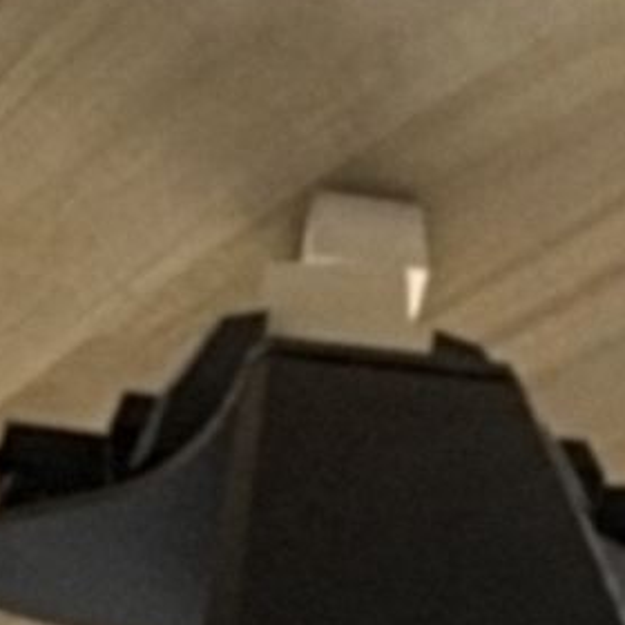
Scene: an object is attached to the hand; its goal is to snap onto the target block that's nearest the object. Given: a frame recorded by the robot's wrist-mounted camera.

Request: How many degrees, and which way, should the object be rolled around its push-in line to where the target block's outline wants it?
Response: 12° clockwise.
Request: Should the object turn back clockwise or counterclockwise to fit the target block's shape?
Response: clockwise
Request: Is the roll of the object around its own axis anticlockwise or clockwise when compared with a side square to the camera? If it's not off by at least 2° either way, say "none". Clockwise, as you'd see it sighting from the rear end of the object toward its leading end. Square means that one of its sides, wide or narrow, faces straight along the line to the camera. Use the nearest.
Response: anticlockwise
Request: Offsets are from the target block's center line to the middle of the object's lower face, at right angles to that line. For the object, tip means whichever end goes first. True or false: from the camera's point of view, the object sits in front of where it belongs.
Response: True
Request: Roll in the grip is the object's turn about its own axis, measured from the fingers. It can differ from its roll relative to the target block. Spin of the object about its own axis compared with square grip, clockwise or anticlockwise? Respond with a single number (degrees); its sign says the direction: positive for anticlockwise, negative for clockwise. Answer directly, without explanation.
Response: 10
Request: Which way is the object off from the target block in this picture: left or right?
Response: left
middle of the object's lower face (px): [339, 314]
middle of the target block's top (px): [358, 307]
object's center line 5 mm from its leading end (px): [338, 331]
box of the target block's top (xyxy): [293, 253, 429, 356]
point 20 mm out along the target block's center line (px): [358, 366]
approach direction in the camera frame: [0.01, -0.71, 0.71]
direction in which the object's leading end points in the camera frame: [0.02, -0.69, 0.72]
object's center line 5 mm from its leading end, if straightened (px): [338, 331]
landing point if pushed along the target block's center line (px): [340, 251]
